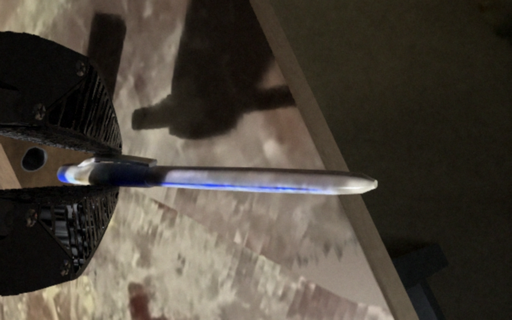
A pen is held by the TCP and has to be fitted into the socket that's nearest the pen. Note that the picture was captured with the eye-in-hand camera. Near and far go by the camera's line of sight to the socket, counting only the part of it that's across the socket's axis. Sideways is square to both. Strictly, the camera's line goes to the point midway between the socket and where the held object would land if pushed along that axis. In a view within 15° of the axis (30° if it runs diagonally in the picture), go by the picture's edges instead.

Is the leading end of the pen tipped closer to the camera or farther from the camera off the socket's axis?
farther
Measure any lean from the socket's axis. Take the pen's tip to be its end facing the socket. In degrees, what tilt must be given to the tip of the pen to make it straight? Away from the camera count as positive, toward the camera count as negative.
-11°
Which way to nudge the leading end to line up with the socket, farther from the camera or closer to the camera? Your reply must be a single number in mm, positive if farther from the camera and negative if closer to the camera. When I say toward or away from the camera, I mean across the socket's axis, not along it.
-2.8
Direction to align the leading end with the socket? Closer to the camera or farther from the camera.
closer
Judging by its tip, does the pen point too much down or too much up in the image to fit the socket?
down
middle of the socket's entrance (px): (34, 159)
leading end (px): (64, 172)
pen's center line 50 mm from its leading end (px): (136, 175)
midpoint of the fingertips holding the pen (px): (110, 170)
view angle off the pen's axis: 31 deg
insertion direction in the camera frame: [-0.80, -0.28, 0.53]
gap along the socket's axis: 19.0 mm
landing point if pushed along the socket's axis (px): (40, 160)
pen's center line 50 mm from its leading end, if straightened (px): (140, 210)
